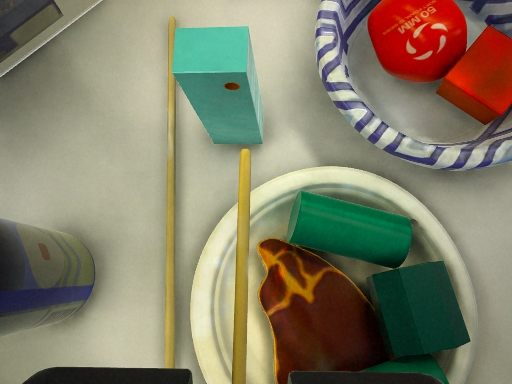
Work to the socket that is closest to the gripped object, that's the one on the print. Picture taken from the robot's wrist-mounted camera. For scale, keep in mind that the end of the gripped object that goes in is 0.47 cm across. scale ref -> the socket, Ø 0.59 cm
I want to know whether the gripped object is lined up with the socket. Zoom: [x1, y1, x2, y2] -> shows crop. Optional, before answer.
[160, 20, 330, 190]
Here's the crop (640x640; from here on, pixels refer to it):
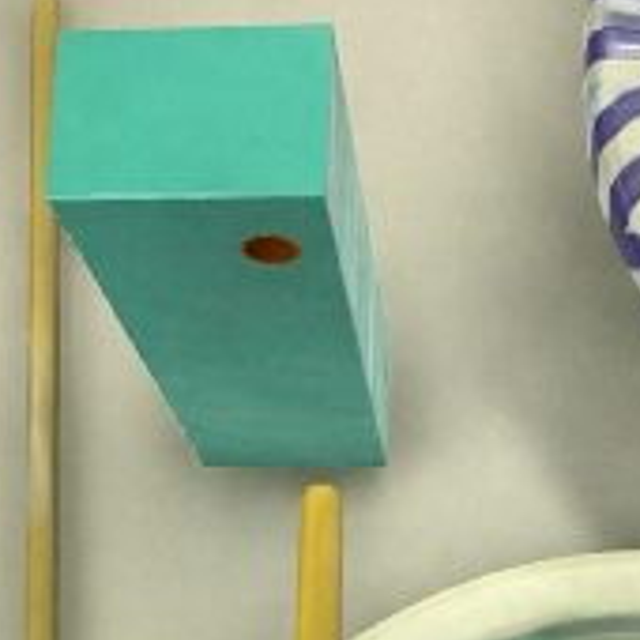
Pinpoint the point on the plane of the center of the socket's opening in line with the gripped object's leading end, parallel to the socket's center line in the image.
(332, 243)
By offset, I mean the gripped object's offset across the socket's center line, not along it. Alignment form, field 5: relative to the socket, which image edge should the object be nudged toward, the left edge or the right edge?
Left edge
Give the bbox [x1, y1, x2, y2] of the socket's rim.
[244, 236, 296, 262]
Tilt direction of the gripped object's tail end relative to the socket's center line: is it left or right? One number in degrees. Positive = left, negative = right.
-1
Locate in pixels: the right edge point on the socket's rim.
(296, 251)
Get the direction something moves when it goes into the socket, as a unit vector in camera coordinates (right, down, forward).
[0.04, -0.98, 0.21]
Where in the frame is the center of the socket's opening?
(270, 249)
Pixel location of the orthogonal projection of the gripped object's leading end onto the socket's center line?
(257, 493)
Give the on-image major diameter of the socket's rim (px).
53 px
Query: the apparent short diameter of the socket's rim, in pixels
25 px
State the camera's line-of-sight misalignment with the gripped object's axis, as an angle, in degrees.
71 deg
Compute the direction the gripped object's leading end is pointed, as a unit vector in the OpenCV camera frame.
[0.02, -0.97, 0.23]
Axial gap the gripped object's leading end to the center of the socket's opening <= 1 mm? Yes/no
No
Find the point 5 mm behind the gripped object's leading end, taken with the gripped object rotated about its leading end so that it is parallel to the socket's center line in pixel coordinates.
(320, 534)
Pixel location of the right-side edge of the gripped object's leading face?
(343, 490)
